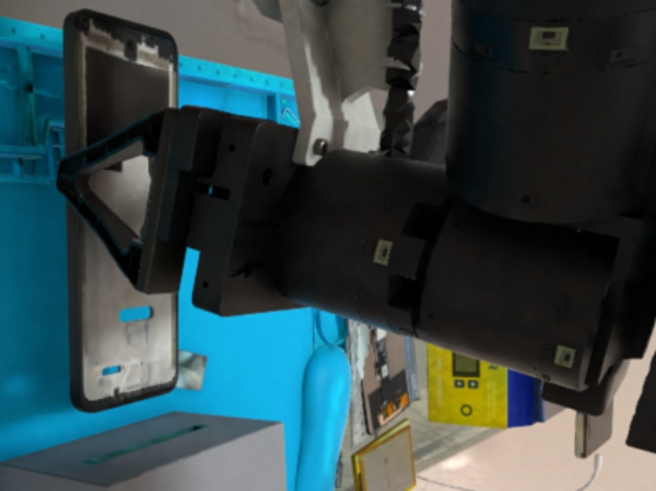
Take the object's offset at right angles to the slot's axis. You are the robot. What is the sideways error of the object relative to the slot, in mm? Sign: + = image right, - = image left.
-9 mm
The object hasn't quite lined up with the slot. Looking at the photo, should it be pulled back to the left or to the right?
It should be pulled back to the right.
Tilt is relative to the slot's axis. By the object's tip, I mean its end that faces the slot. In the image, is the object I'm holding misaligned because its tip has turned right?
No
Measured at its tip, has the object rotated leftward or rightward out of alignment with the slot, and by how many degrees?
Leftward, 4°
